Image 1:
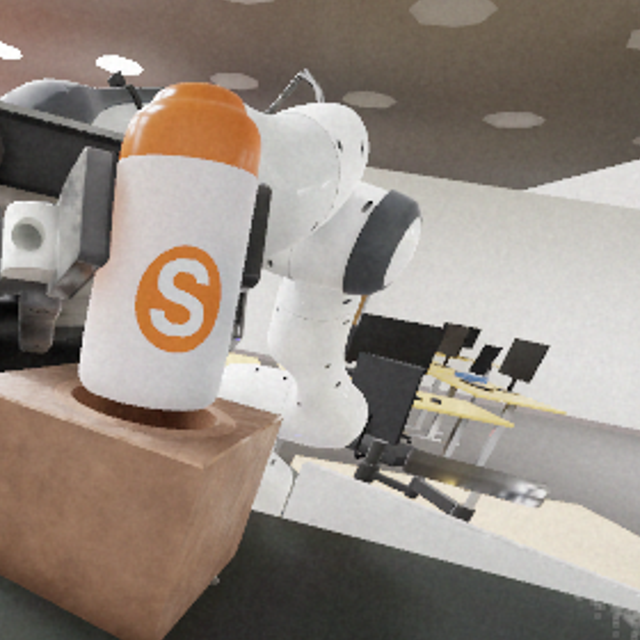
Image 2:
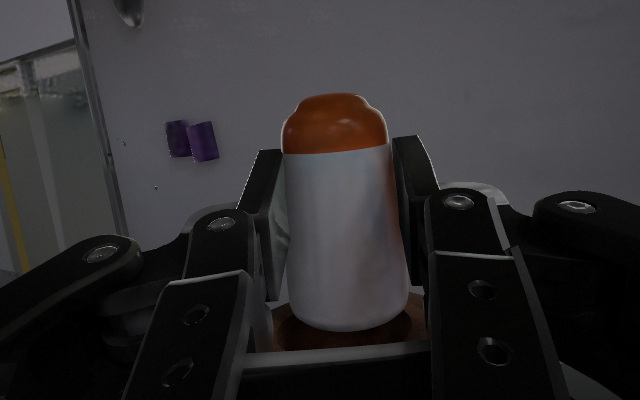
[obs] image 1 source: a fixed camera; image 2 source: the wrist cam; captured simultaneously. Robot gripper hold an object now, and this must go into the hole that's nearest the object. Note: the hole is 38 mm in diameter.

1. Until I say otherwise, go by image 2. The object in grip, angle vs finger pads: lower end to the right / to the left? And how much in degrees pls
0°
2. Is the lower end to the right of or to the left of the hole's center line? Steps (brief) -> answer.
Lower end at (349, 307), hole at (343, 325)
Gap along the axis ≈ 3.3 mm
Pushed straight in, it lands at (350, 317)
Its miss has a component of 8.2 px to the right
Scale that way ≈ 3.5 px/mm
Offset = 8.2 / 3.5 = 2.3 mm
Final answer: right
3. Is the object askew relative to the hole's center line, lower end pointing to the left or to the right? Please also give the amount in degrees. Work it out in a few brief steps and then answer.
Lower end at (349, 307)
50 mm back along its center line: (333, 133)
If it were straight, that would be at (330, 133)
The difference has a component of 3.3 px to the right
At about 3.72 px/mm, that's 3.3 / 3.72 = 0.9 mm
Its tail end leans asin(0.9 / 50) = 1° that way, so its lower end points to the left
Final answer: left, 1°
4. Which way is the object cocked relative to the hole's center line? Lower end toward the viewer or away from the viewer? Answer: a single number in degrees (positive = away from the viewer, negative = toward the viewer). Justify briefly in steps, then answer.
If it were straight, the object would be seen about 67° from end-on
It's seen about 64° from end-on
Its tail end leans 67 - 64 = 3° toward the viewer, so its lower end points away from the viewer
Final answer: 3
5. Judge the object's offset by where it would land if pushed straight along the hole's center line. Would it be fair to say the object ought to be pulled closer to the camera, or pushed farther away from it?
pulled
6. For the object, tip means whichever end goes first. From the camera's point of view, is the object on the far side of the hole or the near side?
The far side
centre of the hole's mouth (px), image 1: (144, 404)
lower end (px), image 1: (145, 396)
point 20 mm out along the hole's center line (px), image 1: (162, 323)
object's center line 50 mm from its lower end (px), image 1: (190, 153)
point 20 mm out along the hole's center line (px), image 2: (335, 257)
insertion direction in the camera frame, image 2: [0.11, 0.98, 0.16]
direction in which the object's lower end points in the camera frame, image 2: [0.10, 0.97, 0.21]
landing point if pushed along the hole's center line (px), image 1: (142, 409)
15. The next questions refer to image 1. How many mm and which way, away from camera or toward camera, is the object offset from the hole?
5.1 mm toward the camera.
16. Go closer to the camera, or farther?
Farther.
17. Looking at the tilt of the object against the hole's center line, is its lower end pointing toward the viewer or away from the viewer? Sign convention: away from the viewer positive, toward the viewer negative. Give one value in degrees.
-2
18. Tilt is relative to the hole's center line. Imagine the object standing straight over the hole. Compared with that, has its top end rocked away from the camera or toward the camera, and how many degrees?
Away from the camera, 2 degrees.
